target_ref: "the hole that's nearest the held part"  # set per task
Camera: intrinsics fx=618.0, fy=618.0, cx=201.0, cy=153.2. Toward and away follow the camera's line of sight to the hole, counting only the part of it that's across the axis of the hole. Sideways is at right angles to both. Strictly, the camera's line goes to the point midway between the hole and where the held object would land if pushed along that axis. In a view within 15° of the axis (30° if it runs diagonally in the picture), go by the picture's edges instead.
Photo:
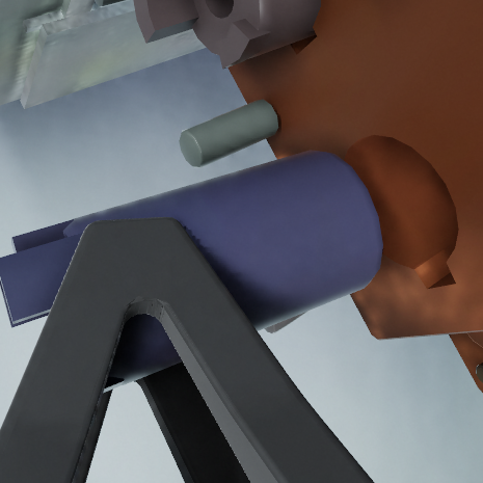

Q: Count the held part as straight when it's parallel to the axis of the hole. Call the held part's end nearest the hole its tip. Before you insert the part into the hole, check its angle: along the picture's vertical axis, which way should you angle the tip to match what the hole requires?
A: Up
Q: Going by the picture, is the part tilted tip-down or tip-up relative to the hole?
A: tip-down
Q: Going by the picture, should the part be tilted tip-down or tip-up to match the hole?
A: tip-up
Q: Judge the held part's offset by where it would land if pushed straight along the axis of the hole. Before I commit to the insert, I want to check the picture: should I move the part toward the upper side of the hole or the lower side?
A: Move it toward the lower side in the picture.
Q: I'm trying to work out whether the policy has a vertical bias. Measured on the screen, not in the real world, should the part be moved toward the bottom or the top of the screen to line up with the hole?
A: Bottom
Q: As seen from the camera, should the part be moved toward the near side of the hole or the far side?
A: near
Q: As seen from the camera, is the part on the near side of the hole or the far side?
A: far
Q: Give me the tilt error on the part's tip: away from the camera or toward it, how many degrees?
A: Toward the camera, 5°
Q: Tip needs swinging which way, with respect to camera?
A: Away from the camera.
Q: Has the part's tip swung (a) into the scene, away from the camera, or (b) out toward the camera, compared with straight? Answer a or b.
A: b
